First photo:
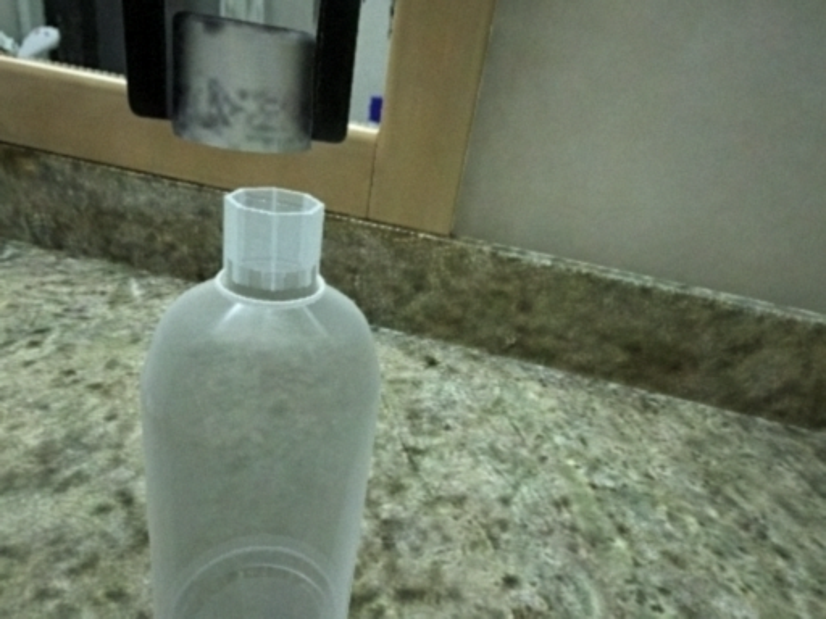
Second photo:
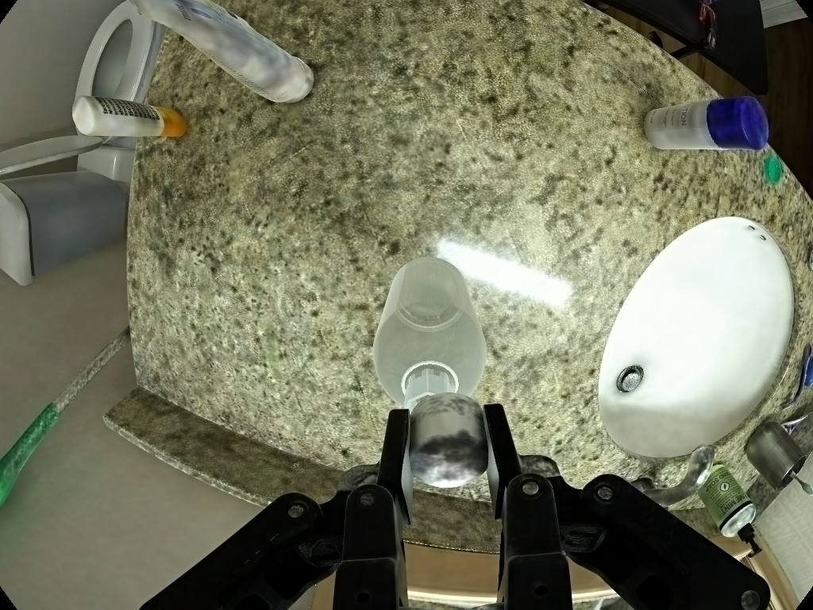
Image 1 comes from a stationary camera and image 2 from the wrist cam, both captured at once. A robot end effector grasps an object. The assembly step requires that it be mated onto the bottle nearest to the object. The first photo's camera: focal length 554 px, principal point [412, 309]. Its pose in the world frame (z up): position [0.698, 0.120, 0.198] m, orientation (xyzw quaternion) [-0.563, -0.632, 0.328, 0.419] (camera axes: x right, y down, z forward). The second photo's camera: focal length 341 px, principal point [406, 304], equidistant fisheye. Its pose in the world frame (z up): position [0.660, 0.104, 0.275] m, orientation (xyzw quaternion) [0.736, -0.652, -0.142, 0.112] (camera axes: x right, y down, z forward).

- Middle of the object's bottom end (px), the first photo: [244, 137]
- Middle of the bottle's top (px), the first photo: [275, 199]
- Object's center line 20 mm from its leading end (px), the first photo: [247, 34]
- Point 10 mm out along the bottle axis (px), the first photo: [277, 157]
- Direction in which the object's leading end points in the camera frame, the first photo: [-0.16, 0.90, 0.41]
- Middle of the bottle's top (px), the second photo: [430, 413]
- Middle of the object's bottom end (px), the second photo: [447, 422]
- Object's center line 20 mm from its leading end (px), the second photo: [448, 460]
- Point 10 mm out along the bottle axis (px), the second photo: [429, 429]
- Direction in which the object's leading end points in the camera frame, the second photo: [0.06, -0.37, 0.93]
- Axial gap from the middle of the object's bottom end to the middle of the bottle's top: 15.0 mm
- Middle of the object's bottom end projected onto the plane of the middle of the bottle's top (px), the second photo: [445, 399]
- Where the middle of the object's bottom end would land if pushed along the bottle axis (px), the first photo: [242, 206]

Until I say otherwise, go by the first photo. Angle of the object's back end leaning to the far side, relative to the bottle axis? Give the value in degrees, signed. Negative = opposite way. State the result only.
1

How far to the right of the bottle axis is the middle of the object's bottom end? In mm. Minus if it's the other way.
-7.3

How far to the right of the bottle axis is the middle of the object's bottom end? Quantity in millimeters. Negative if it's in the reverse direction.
-7.3

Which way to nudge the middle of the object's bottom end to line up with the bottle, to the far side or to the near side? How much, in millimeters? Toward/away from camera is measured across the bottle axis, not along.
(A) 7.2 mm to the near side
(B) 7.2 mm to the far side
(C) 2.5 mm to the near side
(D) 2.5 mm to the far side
B
